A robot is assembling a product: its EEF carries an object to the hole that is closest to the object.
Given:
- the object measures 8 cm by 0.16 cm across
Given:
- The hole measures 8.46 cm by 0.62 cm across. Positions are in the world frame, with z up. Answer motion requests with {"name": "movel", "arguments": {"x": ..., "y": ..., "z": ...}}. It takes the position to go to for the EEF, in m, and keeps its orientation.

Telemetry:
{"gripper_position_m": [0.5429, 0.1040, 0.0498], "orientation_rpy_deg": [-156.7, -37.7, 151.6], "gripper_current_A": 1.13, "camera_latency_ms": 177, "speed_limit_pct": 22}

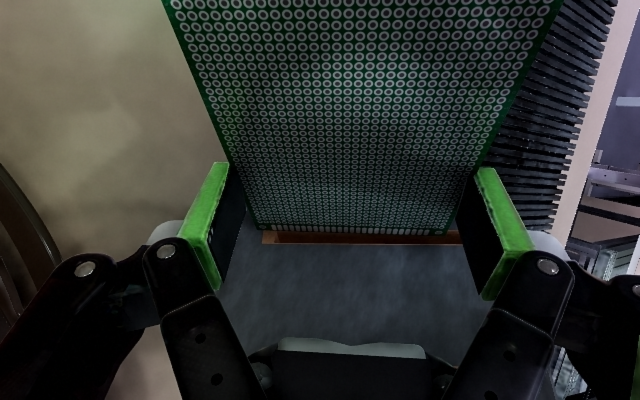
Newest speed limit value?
22%

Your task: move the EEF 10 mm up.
{"name": "movel", "arguments": {"x": 0.5429, "y": 0.1040, "z": 0.0598}}
